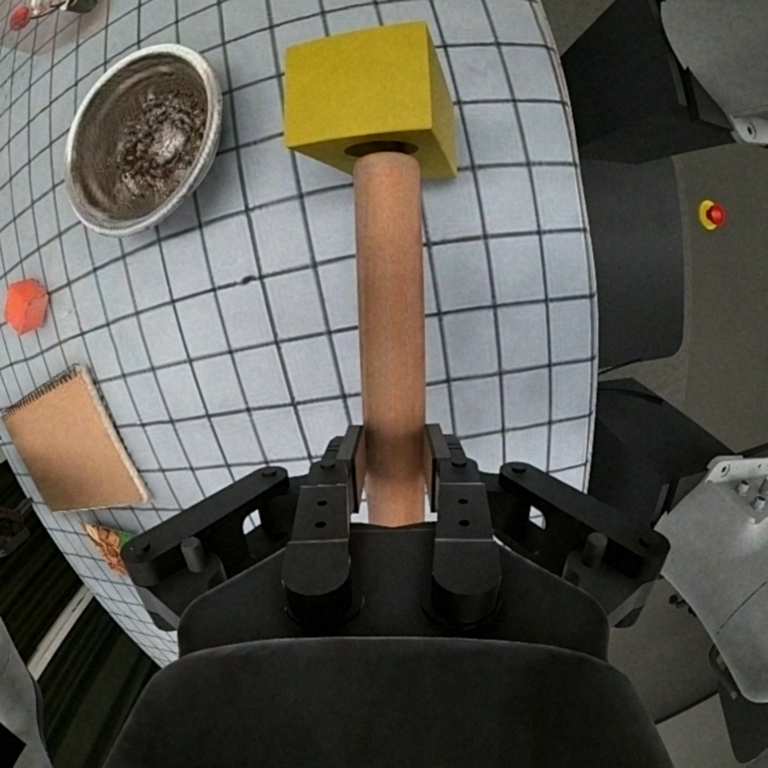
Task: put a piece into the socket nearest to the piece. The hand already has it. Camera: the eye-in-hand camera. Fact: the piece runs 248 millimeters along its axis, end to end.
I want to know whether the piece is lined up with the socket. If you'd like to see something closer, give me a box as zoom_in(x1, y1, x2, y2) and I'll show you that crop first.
zoom_in(260, 40, 620, 400)
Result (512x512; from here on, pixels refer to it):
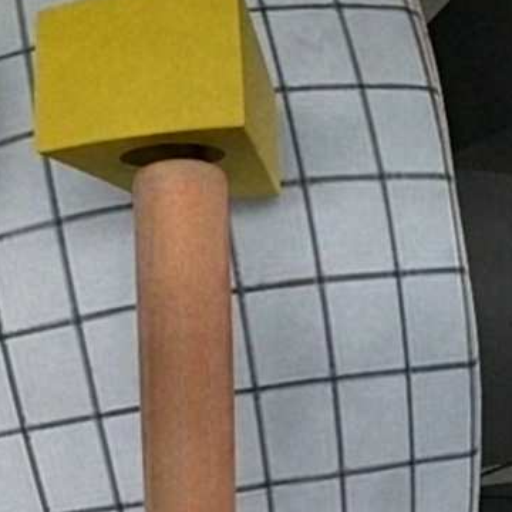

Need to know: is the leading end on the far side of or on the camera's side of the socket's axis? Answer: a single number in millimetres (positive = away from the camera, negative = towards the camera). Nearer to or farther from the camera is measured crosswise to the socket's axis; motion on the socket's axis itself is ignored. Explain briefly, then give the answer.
Leading end at (178, 171), socket at (172, 156)
Gap along the axis ≈ 7.0 mm
Pushed straight in, it lands at (178, 149)
Its miss has a component of 6.9 px towards the camera
Scale that way ≈ 0.83 px/mm
Offset = 6.9 / 0.83 = 8.3 mm
=> -8.3

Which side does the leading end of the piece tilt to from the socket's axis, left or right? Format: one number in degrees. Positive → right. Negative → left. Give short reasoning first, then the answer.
Leading end at (178, 171)
50 mm back along its center line: (184, 334)
If it were straight, that would be at (183, 334)
The difference has a component of 0.9 px right
At about 3.43 px/mm, that's 0.9 / 3.43 = 0.3 mm
Its back end leans asin(0.3 / 50) = 0° that way
=> 0

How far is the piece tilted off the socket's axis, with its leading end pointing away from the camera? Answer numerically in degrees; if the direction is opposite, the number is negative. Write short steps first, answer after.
If it were straight, the piece would be seen about 76° from end-on
It's seen about 68° from end-on
Its back end leans 76 - 68 = 8° towards the camera, so its leading end points away from the camera
=> 8
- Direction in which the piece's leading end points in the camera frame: [-0.03, -0.98, -0.22]
